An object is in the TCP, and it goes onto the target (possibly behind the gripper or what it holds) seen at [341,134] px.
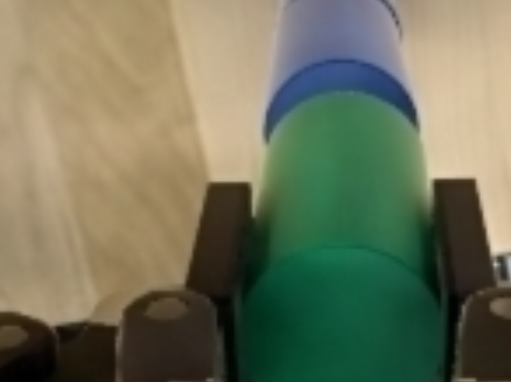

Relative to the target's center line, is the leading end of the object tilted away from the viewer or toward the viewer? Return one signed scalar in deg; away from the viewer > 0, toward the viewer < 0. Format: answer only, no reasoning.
-2
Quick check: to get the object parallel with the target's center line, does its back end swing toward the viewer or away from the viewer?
toward
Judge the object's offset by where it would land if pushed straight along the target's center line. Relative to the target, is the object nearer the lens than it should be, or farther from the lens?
Farther
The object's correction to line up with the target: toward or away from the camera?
Toward
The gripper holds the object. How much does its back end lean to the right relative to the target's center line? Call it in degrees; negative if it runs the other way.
-2
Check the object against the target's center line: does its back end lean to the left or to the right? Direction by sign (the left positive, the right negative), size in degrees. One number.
+2
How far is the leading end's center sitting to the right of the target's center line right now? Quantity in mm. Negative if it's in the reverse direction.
+0.3
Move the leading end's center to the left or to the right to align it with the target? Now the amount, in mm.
0.3 mm left
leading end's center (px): (344, 166)
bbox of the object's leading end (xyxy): [264, 90, 425, 238]
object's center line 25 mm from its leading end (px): (343, 227)
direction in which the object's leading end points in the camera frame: [0.04, -0.42, 0.91]
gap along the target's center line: 10.2 mm
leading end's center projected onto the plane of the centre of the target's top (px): (343, 146)
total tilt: 2 degrees
